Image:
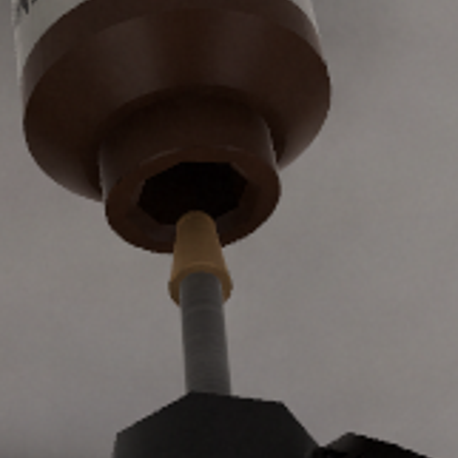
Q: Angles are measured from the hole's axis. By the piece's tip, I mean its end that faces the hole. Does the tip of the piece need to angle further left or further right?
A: Further left
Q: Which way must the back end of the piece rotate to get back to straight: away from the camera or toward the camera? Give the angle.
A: Away from the camera, 18°
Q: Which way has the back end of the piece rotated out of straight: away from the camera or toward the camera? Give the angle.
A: Toward the camera, 18°
